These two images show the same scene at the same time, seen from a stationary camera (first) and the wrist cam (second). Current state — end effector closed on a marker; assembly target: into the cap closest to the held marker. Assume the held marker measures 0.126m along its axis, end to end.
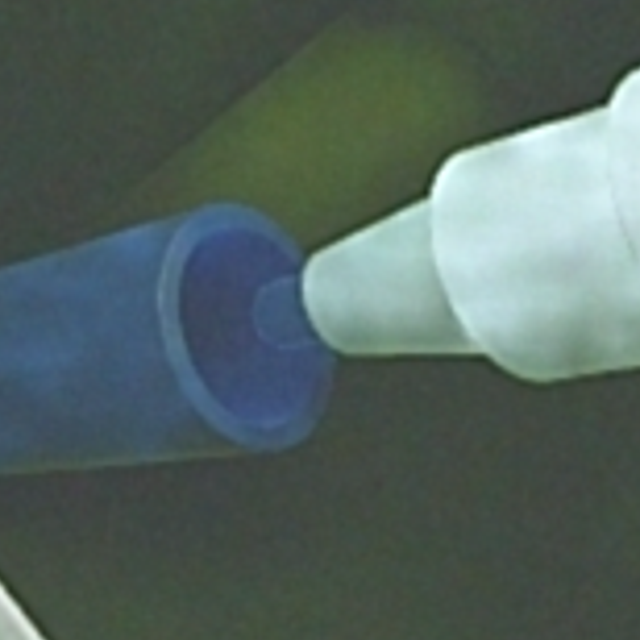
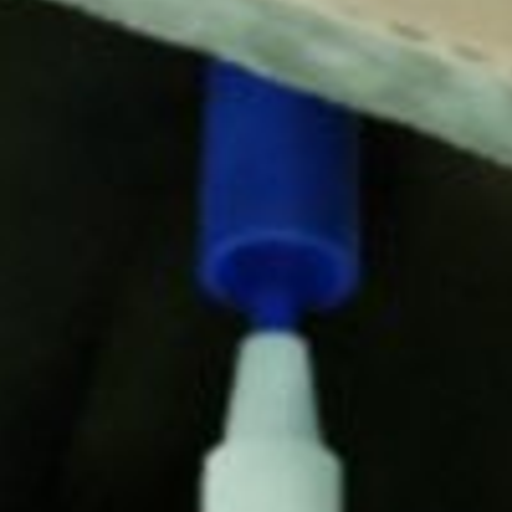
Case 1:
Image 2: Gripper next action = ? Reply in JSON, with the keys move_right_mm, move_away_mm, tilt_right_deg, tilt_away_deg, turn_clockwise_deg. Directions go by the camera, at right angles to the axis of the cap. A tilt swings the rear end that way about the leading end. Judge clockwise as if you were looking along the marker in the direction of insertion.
{"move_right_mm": 0.3, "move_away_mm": 0.3, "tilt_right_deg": 0, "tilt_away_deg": 1, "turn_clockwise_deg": 0}
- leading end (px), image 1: (268,318)
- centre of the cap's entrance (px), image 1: (251,323)
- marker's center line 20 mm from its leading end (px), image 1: (542,254)
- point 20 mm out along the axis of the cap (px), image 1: (520,271)
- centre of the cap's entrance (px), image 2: (278,276)
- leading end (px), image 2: (274,292)
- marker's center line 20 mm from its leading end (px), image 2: (271,487)
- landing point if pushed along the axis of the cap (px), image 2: (275,274)
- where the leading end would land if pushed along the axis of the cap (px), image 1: (246,322)
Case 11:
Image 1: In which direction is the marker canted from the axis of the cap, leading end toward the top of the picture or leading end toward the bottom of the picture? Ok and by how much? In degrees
down, 1.4°
